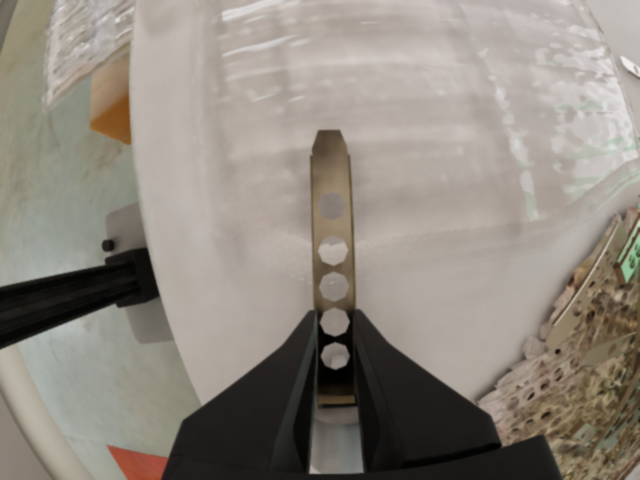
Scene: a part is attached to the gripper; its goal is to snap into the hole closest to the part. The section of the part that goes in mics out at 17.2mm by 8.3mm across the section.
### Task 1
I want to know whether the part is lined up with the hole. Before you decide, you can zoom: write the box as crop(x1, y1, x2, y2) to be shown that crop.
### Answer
crop(270, 260, 450, 440)
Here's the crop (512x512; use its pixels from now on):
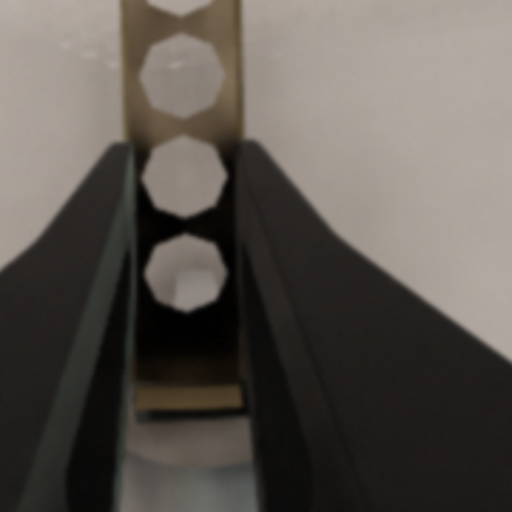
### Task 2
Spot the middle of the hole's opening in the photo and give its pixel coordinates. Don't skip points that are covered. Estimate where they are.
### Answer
(207, 396)
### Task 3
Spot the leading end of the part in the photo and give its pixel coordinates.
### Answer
(188, 396)
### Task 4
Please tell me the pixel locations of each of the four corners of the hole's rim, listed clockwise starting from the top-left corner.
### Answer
(142, 379), (267, 372), (276, 412), (141, 420)
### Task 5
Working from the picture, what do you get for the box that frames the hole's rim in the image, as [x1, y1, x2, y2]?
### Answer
[141, 372, 276, 420]
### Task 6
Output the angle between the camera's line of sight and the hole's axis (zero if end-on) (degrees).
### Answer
55
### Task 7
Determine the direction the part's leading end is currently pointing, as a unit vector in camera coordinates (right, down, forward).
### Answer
[0.03, 1.00, -0.07]
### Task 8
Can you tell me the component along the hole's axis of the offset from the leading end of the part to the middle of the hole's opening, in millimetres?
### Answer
3
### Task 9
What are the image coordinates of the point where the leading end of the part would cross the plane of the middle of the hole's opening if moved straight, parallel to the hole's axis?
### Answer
(188, 412)
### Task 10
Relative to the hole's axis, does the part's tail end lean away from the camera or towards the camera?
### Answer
Away
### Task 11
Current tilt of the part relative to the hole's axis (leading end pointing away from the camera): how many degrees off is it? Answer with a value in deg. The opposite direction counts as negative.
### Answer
-7
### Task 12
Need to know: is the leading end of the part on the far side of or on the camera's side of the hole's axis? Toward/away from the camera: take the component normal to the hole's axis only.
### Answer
Camera's side
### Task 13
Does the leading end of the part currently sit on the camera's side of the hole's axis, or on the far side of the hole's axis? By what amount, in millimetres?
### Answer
4 mm to the camera's side
